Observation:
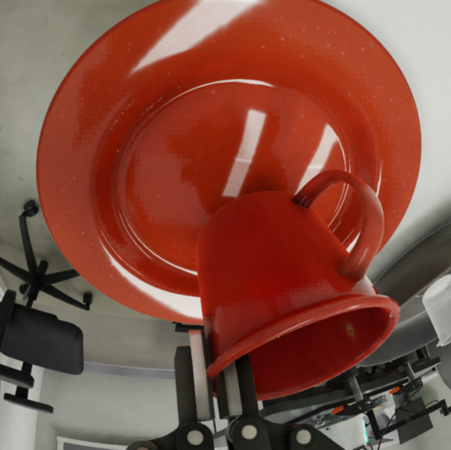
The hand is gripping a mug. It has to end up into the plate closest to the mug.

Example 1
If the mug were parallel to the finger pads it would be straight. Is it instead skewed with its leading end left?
Yes

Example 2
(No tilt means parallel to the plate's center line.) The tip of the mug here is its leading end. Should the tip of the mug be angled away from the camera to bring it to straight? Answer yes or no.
no

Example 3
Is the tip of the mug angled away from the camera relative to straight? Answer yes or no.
yes

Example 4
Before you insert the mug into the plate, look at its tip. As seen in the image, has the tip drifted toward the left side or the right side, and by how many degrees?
The left side, 5 degrees

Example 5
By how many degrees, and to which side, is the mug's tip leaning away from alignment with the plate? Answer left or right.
5 degrees, left

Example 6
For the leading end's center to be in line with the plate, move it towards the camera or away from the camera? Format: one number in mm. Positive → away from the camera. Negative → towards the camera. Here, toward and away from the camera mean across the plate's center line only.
-12.2

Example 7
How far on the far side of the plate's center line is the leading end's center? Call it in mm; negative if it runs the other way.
12.2
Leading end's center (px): [258, 244]
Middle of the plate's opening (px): [246, 222]
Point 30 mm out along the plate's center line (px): [256, 258]

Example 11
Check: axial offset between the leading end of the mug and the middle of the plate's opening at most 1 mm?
No
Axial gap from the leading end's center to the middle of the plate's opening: 9.4 mm
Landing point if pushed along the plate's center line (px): [255, 234]
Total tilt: 5°
